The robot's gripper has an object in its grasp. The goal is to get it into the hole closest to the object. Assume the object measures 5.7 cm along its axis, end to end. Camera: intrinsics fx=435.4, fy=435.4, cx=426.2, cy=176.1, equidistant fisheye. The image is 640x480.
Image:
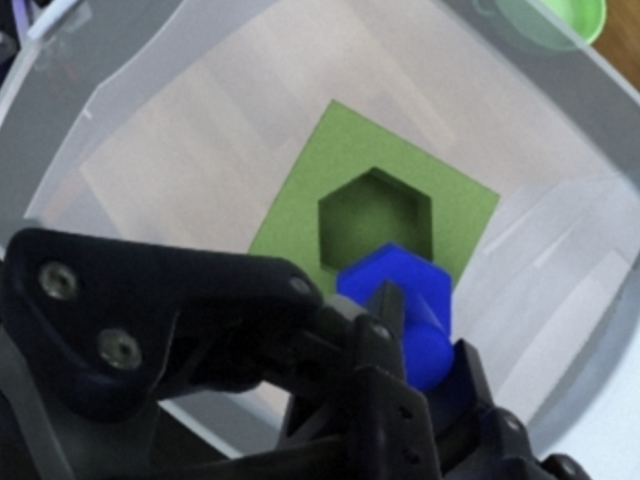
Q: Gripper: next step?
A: Tilt the object's tail end 2° to the right and 7° toward the top of the picture, pivoting on its leading end. Shift the object 5.3 mm to the left and 27.8 mm toward the top of the picture. Then push it straight in.
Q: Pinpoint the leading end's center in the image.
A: (391,301)
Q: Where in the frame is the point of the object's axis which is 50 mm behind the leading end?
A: (413,352)
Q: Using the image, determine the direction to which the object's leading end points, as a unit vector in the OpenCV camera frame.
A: [-0.20, -0.03, 0.98]
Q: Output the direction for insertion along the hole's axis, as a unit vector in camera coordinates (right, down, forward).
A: [-0.25, 0.08, 0.97]
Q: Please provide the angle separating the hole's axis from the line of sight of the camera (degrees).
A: 8°
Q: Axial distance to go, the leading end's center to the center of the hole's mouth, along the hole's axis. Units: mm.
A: Can't tell exactly from nearly end-on: probably 0 to 11 mm. A side view would settle it.
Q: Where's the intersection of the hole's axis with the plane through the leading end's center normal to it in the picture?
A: (378,233)
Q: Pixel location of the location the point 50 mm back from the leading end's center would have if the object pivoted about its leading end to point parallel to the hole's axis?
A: (420,334)
